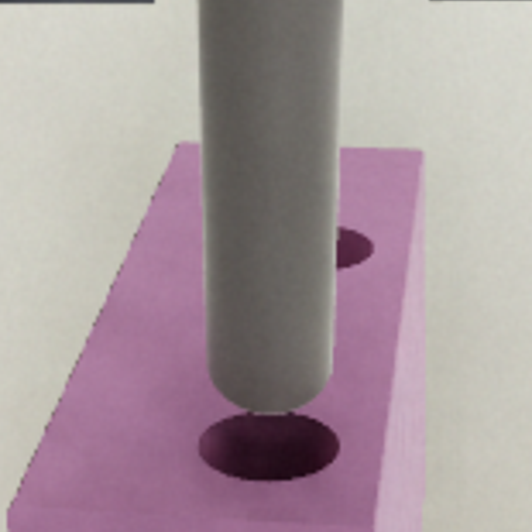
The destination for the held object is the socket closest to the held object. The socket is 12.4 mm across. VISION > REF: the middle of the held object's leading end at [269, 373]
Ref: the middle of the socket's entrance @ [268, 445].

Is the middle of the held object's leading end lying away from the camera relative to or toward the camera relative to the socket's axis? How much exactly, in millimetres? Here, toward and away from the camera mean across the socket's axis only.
Away, 0.6 mm
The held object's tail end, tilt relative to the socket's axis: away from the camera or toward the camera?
Toward
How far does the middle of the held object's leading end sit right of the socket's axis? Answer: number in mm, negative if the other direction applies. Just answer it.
+0.2
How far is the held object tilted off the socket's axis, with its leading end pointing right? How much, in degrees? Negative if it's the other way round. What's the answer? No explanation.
-1
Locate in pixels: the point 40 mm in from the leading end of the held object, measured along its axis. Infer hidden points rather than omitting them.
[270, 27]
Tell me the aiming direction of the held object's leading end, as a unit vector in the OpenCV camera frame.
[0.03, 0.80, 0.61]
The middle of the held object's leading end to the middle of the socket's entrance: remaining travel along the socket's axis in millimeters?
6.6 mm
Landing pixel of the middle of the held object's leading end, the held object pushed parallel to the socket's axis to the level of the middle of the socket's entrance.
[270, 441]
